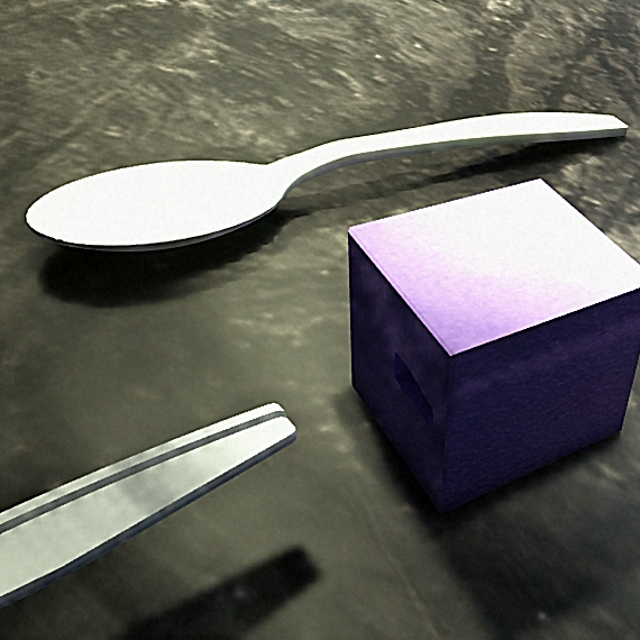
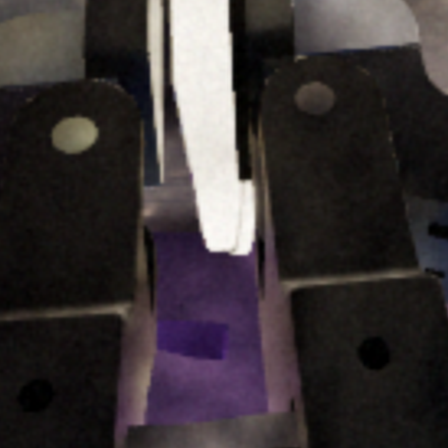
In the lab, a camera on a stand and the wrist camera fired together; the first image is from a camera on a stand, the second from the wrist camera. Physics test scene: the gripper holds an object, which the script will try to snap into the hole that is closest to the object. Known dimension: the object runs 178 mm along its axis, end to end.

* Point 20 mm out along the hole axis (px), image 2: [199, 251]
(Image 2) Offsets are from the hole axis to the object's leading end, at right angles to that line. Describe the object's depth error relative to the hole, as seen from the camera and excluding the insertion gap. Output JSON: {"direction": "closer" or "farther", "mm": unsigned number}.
{"direction": "farther", "mm": 2}
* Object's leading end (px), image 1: [286, 420]
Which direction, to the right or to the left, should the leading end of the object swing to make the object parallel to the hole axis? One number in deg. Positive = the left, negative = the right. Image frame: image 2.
8
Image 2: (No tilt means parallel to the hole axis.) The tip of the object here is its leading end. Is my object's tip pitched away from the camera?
Yes.
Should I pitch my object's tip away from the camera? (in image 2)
No.
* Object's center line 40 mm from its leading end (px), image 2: [219, 47]
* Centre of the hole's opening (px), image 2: [185, 340]
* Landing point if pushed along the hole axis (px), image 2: [214, 331]
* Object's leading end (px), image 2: [228, 246]
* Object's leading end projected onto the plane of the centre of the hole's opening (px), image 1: [400, 379]
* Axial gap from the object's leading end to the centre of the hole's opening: 19 mm
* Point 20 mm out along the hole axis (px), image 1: [293, 434]
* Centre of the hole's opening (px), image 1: [413, 389]
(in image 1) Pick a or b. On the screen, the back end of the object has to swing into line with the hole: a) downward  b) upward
b
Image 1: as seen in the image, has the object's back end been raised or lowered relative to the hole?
it's been lowered.
